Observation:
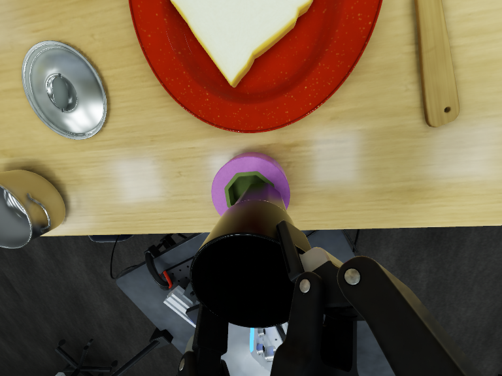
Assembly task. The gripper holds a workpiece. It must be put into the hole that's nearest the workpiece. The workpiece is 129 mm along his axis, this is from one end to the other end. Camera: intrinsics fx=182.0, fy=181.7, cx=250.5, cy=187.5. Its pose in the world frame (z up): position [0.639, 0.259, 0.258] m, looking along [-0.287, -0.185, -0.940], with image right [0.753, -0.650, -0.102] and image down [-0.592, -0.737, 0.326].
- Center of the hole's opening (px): x=249, y=196
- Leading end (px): x=261, y=201
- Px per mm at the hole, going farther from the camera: 0.7
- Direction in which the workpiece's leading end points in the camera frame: [0.11, -0.33, 0.94]
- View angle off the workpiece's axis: 24 degrees
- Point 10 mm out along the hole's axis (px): x=249, y=199
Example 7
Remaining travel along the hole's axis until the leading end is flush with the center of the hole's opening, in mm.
Unclear from this far: roughly 0 to 8 mm. A closer look would settle it.
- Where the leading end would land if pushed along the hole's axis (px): x=261, y=200
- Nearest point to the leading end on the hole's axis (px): x=249, y=197
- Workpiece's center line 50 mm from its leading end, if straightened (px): x=258, y=221
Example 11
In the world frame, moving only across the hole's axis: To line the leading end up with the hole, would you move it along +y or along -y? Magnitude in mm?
+y, 13.8 mm
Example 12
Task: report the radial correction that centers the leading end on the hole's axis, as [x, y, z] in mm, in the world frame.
[-8.1, 13.8, 0.0]
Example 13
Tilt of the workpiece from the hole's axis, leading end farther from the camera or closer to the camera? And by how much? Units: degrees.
0 degrees
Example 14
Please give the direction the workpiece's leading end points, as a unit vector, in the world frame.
[0.01, 0.00, -1.00]
